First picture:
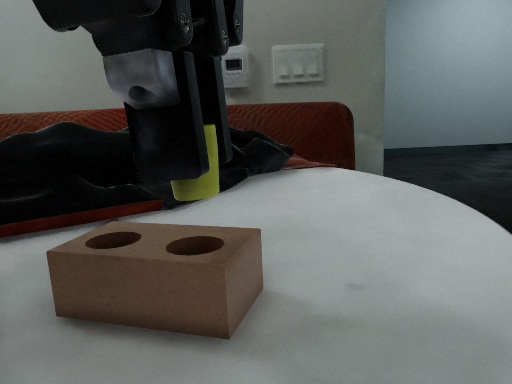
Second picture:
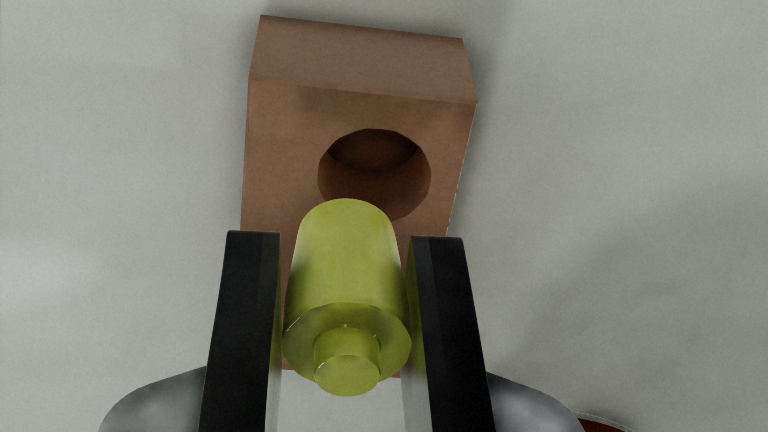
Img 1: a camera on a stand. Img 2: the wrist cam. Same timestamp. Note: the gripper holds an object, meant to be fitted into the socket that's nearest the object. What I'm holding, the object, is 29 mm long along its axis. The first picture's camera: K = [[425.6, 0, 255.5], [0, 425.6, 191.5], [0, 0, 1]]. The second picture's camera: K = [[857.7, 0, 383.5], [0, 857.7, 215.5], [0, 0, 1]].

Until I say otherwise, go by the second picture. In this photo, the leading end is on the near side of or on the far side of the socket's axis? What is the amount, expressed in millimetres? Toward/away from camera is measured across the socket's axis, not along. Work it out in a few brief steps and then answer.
The second picture: leading end at (345, 234), socket at (374, 178)
The first picture: leading end at (197, 195), socket at (195, 245)
Let g be the gap along the axis, d the offset away from the second picture's camera, and s the offset to the right in the second picture
s ≈ -4.9 mm
In the second picture it looks 8.8 mm out along the axis: 0.56 g + 0.83 d + 0.02 s = 8.8
In the first picture it looks 17.0 mm out along the axis: 0.95 g + 0.1 d - 0.3 s = 17.0
Solving: g = 16.4 mm, d = -0.3 mm
Answer: near side, 0.3 mm

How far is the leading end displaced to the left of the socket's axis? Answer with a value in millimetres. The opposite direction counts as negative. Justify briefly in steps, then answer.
Leading end at (345, 234), socket at (374, 178)
Gap along the axis ≈ 16.4 mm
Pushed straight in, it lands at (345, 176)
Its miss has a component of 28.2 px left
Scale that way ≈ 5.71 px/mm
Offset = 28.2 / 5.71 = 4.9 mm
Answer: 4.9

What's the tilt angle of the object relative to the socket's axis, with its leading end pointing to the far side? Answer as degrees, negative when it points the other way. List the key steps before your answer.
If it were straight, the object would be seen about 38° from end-on
It's seen about 41° from end-on
Its tail end leans 41 - 38 = 3° to the far side, so its leading end points to the near side
Answer: -3
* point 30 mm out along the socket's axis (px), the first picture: (188, 159)
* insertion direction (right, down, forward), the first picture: [0.05, 0.98, 0.21]
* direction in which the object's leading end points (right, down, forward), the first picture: [0.10, 0.97, 0.21]
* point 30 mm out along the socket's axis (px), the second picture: (379, 292)
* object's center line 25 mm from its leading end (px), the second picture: (346, 354)
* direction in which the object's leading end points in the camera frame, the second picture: [-0.04, -0.64, 0.77]
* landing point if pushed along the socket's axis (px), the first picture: (200, 240)
